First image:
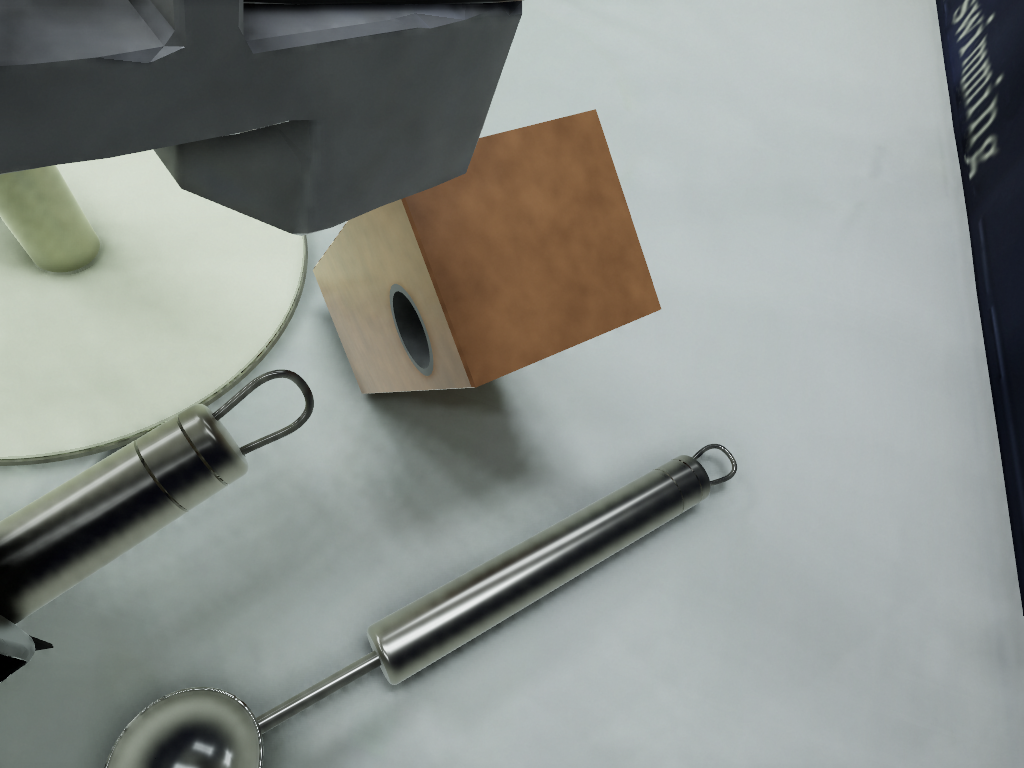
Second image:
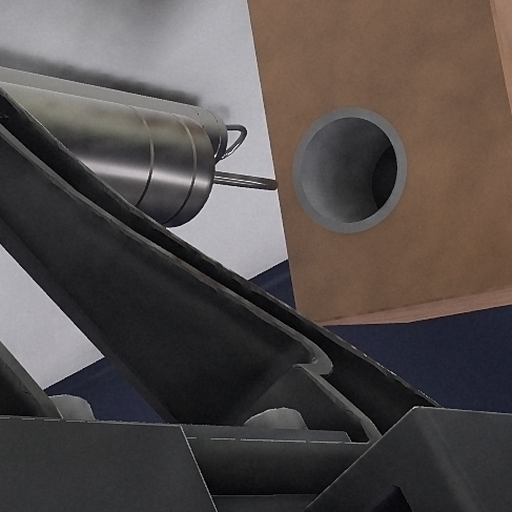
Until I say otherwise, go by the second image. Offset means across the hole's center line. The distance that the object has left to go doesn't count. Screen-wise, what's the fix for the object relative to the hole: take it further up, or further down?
Take it further up on the screen.

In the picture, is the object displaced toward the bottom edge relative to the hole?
Yes

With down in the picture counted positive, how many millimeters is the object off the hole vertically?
4 mm

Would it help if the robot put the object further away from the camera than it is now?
No

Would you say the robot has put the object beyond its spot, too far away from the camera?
Yes

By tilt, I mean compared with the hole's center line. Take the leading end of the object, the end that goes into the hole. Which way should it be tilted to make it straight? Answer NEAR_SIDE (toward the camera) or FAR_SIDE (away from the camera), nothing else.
FAR_SIDE
